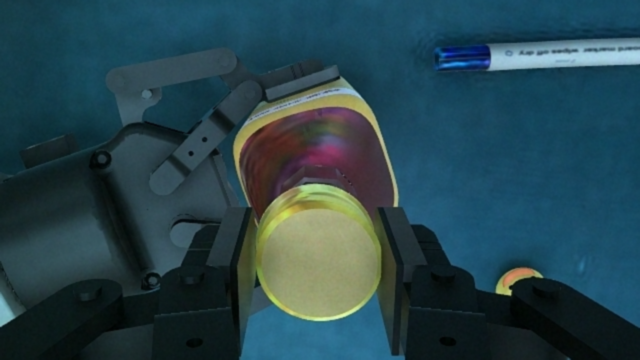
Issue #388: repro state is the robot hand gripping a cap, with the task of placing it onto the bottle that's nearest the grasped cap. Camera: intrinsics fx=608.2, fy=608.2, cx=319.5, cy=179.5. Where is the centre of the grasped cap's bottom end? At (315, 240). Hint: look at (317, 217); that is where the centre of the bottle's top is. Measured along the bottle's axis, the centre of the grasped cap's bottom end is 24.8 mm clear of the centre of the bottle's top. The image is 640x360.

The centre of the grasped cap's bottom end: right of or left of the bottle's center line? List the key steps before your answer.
Leading end at (315, 240), bottle at (317, 217)
Gap along the axis ≈ 24.8 mm
Pushed straight on, it lands at (314, 215)
Its miss has a component of 3.2 px left
Scale that way ≈ 3.12 px/mm
Offset = 3.2 / 3.12 = 1.0 mm
Final answer: left
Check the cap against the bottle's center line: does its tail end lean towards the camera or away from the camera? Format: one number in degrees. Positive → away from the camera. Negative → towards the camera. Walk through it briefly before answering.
If it were straight, the cap would be seen about 19° from end-on
It's seen about 14° from end-on
Its tail end leans 19 - 14 = 5° towards the camera, so its leading end points away from the camera
Final answer: -5
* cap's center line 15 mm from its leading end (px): (316, 255)
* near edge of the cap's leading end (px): (312, 182)
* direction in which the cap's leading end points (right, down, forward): [-0.03, -0.15, 0.99]
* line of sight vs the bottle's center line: 17 degrees
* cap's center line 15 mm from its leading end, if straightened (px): (316, 260)
